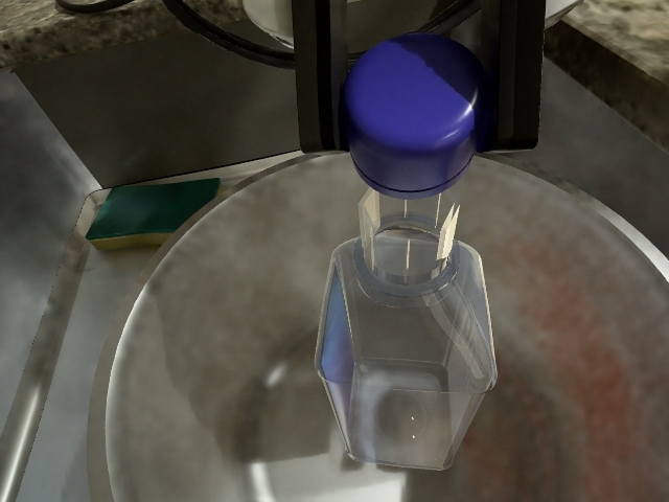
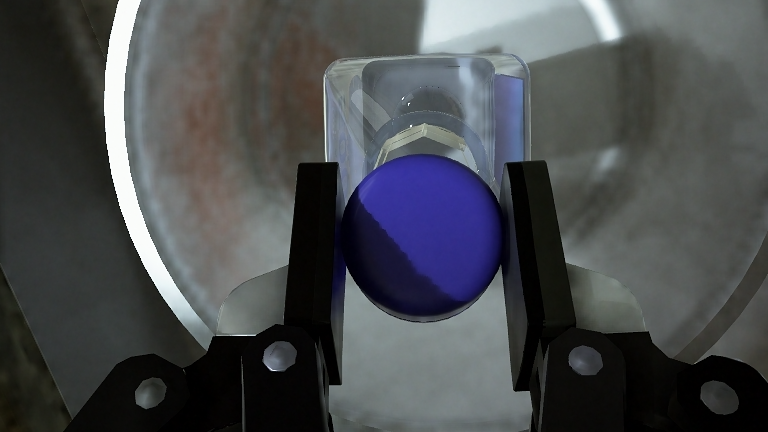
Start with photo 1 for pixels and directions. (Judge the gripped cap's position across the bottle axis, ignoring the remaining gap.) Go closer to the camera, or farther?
Closer.
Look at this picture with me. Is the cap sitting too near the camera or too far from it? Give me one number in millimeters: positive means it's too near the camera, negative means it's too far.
-10.9 mm
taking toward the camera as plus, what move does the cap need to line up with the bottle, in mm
+10.9 mm
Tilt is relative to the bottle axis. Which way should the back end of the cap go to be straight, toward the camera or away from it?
Away from the camera, by 22.5°.
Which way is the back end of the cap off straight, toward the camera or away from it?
Toward the camera, by 22.5°.
